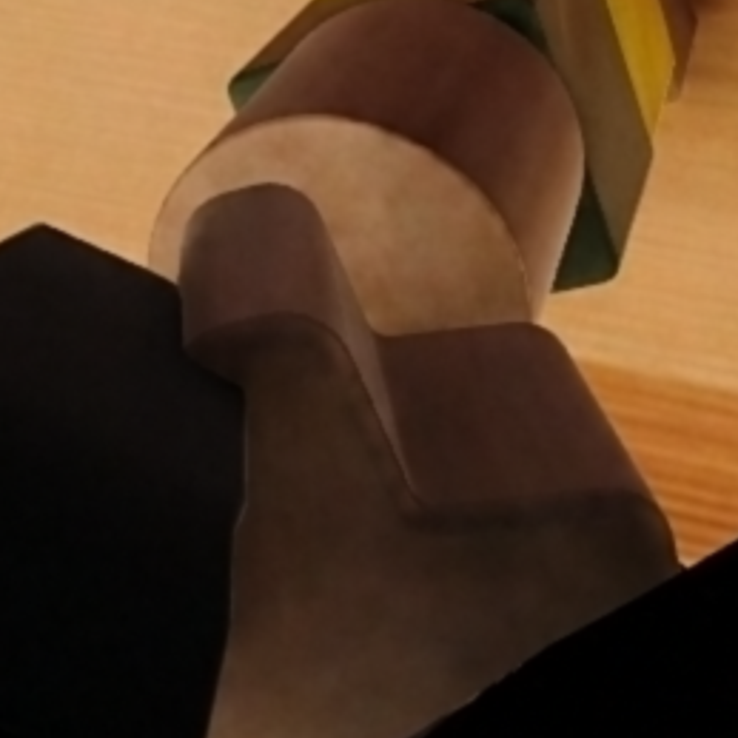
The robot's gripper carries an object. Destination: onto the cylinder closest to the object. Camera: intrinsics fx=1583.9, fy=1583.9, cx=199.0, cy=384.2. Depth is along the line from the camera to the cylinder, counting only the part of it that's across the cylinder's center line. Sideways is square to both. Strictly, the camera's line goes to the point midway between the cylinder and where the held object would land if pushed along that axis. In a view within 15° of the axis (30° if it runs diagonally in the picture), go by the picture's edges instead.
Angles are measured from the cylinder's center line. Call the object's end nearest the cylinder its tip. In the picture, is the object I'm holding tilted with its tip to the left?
Yes
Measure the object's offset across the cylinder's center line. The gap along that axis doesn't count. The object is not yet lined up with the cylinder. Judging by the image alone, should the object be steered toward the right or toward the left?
Toward the left
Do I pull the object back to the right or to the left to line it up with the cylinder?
left
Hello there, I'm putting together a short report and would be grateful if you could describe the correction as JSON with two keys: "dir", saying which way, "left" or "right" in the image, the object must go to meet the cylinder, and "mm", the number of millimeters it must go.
{"dir": "left", "mm": 3.1}
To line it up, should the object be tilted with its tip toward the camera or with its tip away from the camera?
Tilt it 17° with its tip toward the camera.
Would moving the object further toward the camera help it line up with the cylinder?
No
